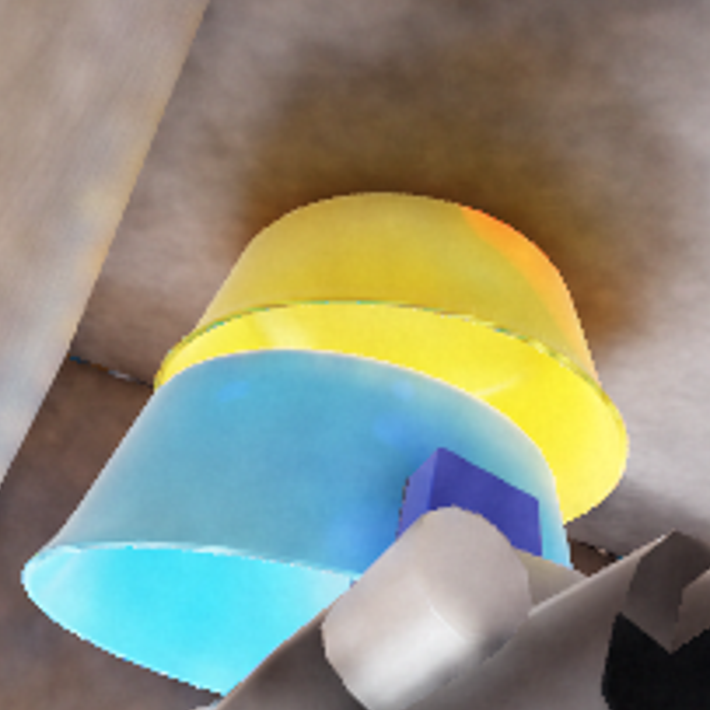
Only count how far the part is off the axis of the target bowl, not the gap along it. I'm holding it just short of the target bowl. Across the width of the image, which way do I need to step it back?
To the right.

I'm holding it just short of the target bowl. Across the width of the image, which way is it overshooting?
To the left.

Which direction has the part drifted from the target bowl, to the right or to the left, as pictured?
It has drifted to the left.

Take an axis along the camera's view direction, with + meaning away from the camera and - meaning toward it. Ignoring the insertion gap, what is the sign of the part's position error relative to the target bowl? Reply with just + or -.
-

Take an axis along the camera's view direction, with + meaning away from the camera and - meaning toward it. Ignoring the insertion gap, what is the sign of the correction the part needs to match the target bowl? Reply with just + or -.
+

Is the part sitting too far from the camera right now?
No

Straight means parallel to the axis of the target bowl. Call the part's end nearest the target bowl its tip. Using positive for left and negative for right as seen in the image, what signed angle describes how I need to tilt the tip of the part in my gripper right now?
2.7°

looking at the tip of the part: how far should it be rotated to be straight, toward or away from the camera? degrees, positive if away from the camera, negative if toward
+3.4°

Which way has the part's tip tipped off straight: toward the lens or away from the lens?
Toward the lens, by 3.4°.

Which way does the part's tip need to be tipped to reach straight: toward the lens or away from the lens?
Away from the lens, by 3.4°.
